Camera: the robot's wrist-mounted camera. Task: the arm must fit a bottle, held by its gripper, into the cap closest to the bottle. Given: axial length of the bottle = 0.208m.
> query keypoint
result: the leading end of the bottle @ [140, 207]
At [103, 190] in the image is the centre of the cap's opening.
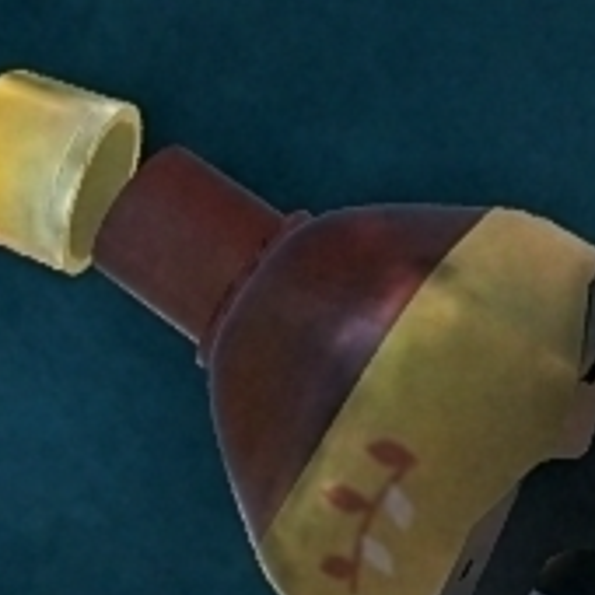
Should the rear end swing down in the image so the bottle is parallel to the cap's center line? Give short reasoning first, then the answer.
Leading end at [140, 207]
50 mm back along its center line: [391, 377]
If it were straight, that would be at [426, 309]
The difference has a component of 74.8 px down in the image
At about 6.35 px/mm, that's 74.8 / 6.35 = 11.8 mm
Its rear end leans asin(11.8 / 50) = 14° that way, so its leading end points up in the image
Final answer: No
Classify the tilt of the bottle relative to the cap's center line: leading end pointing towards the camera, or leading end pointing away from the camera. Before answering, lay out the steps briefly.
If it were straight, the bottle would be seen about 75° from end-on
It's seen about 70° from end-on
Its rear end leans 75 - 70 = 5° towards the camera, so its leading end points away from the camera
Final answer: Away
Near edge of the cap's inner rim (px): [81, 182]
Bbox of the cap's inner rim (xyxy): [68, 118, 135, 260]
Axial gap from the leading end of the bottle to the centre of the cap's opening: 8.1 mm
